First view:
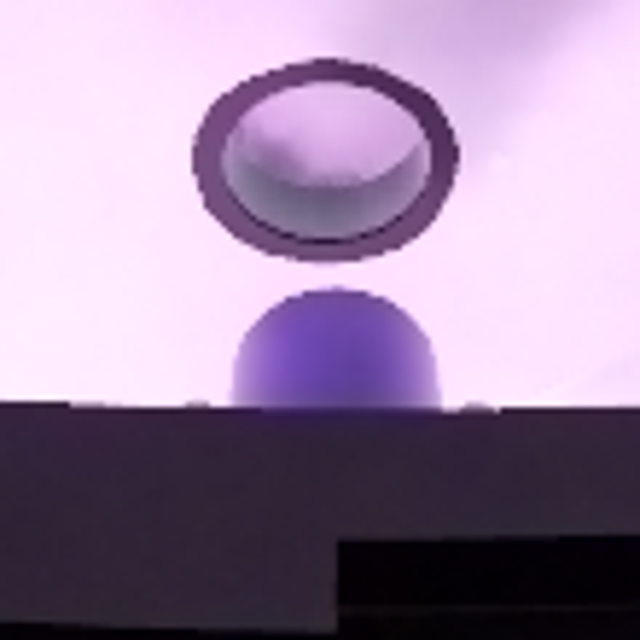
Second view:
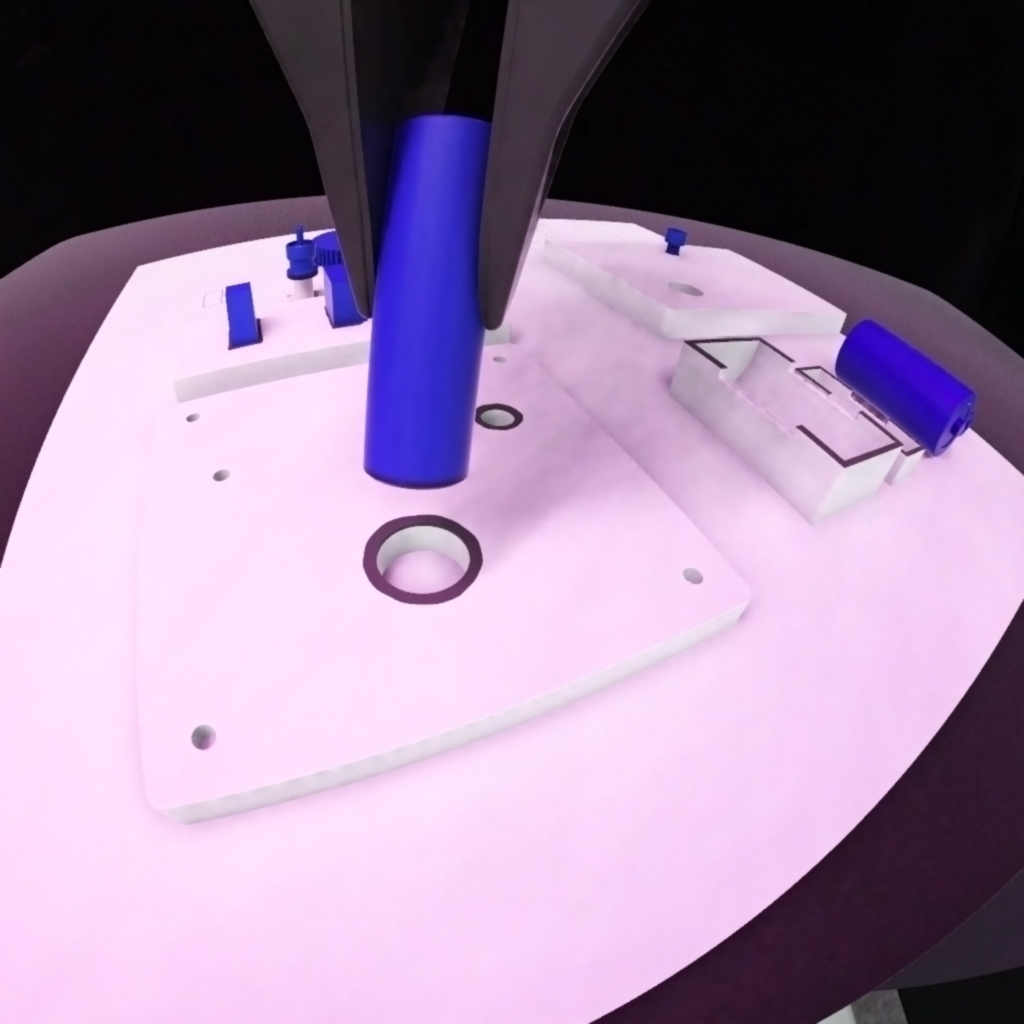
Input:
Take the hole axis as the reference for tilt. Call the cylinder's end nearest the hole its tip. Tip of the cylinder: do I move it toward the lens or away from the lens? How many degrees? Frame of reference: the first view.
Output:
Toward the lens, 20°

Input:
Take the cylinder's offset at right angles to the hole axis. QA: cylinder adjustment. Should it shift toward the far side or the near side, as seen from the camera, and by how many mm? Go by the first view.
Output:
Near side, 3.6 mm

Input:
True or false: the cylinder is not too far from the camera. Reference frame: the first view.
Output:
False

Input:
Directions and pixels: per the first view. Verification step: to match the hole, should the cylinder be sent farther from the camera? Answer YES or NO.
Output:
NO
